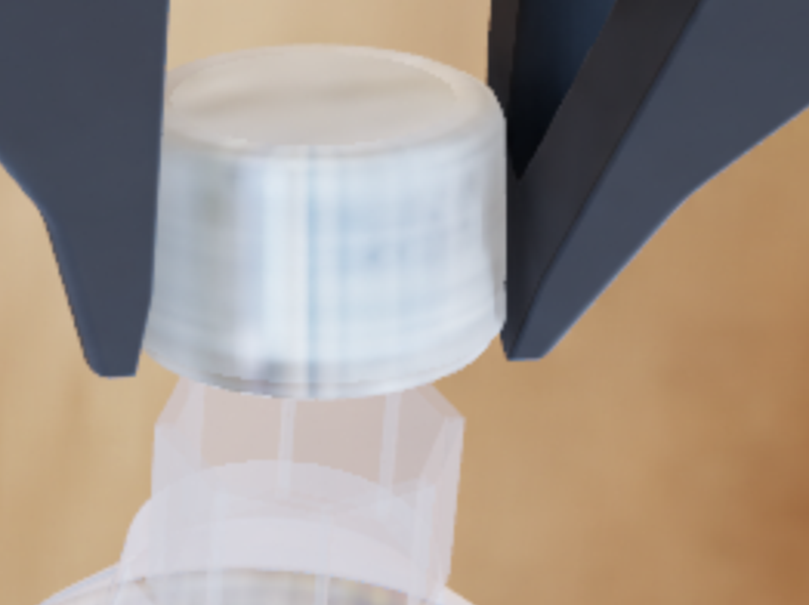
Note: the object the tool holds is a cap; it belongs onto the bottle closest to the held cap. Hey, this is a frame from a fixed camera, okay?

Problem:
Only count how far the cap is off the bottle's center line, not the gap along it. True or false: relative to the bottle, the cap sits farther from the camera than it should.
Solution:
False
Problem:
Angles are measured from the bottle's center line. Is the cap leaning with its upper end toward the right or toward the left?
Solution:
Its upper end is leaning toward the left.
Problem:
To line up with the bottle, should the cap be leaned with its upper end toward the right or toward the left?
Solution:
Its upper end should be leaned toward the right.
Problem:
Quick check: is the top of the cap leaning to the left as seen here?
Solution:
Yes.
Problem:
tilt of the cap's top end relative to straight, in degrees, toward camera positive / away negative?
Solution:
-13.0°
